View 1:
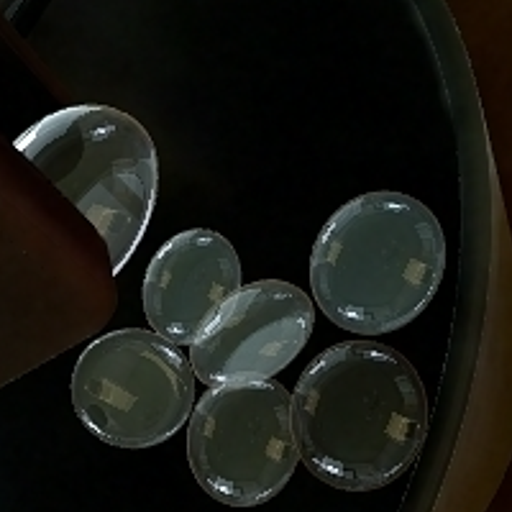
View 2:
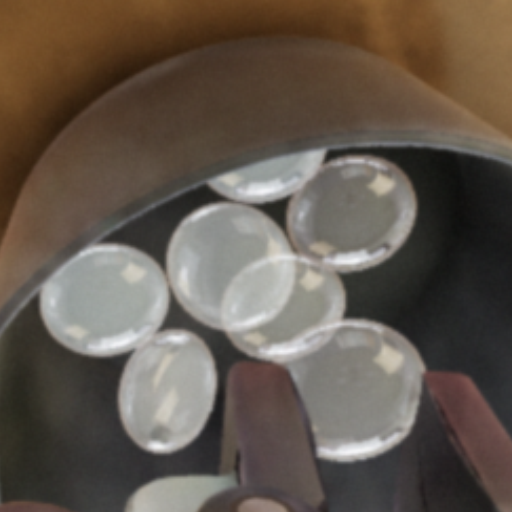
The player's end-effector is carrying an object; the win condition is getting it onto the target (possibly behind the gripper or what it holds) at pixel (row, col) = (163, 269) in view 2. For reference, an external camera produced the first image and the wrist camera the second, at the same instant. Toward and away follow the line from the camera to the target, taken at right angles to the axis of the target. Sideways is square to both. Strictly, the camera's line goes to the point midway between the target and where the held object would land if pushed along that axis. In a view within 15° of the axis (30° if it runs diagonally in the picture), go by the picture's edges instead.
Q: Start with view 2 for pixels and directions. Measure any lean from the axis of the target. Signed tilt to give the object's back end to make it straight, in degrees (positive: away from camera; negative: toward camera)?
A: +10°

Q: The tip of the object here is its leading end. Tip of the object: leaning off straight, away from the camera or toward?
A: Away

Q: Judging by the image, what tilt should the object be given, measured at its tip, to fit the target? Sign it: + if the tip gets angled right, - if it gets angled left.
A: -5°

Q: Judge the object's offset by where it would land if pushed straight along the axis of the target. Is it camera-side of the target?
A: No.
